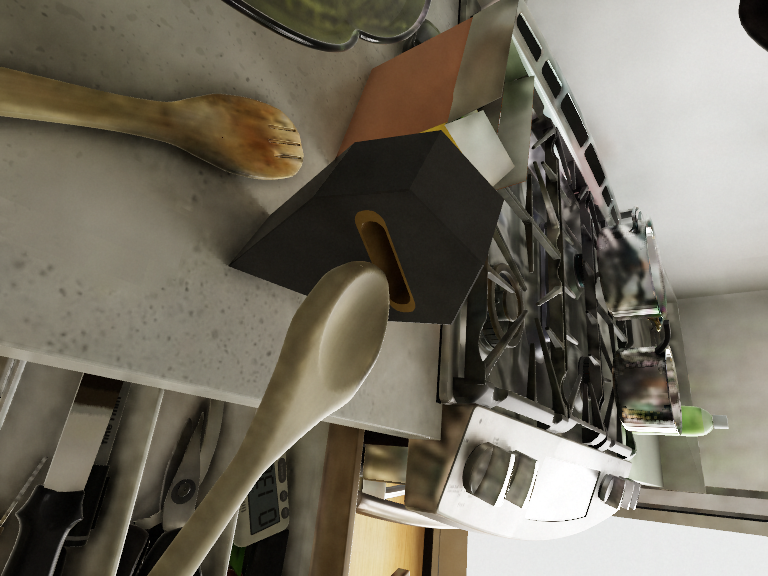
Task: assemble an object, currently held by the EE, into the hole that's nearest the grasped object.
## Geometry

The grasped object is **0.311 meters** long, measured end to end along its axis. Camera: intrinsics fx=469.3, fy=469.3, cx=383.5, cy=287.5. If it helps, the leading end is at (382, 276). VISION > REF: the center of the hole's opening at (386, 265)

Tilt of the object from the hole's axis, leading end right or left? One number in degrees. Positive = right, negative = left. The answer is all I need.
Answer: +6.0
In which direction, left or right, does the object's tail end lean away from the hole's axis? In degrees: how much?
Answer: Left, 6.0°
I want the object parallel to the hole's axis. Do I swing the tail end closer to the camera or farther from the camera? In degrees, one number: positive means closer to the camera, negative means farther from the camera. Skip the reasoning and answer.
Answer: -0.3
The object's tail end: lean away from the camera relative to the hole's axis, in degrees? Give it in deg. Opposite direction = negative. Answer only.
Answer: -0.3
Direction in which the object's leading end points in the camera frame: [0.43, -0.64, 0.64]
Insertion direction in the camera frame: [0.34, -0.69, 0.64]
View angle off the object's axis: 49.2°
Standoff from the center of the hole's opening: 7.8 mm
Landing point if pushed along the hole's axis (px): (387, 266)
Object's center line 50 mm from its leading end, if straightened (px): (341, 356)
